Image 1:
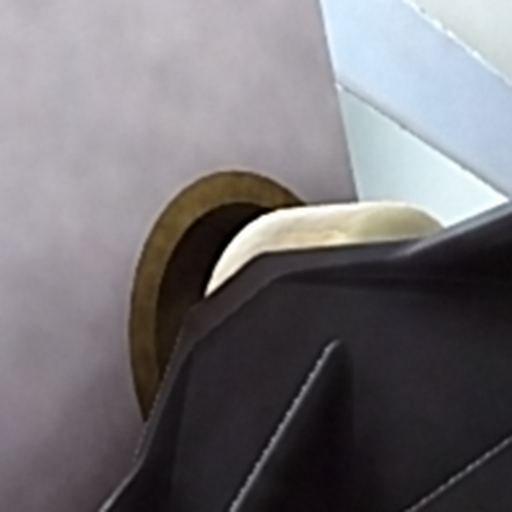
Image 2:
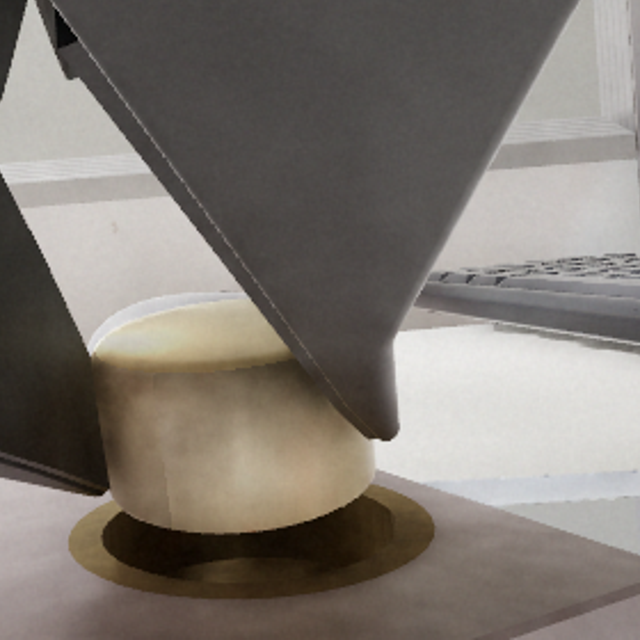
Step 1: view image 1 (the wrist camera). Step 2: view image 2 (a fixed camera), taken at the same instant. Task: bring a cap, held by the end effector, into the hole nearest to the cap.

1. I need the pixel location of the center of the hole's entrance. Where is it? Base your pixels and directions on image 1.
[257, 343]

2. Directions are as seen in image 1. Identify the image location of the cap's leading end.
[295, 342]

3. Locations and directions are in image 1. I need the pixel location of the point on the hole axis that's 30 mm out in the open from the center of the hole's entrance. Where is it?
[474, 315]

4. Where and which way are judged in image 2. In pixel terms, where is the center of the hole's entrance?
[246, 524]

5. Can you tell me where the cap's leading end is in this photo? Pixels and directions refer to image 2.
[240, 471]

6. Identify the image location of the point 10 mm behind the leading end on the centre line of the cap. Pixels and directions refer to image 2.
[229, 387]

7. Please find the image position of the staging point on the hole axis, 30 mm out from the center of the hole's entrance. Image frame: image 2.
[223, 262]

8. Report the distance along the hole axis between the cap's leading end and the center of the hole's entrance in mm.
6.2 mm

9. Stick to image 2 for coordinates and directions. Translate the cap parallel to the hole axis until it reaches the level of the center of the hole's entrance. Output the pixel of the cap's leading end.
[244, 525]

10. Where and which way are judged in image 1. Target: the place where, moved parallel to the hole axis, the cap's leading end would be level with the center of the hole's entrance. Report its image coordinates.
[255, 348]

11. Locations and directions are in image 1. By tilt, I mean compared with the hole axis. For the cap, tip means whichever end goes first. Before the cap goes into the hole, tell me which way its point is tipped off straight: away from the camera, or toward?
Away

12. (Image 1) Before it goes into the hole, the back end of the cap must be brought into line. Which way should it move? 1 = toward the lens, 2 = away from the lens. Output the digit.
2

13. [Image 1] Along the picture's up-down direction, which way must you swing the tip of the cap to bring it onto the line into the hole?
Downward

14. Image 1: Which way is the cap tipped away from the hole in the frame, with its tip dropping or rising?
rising
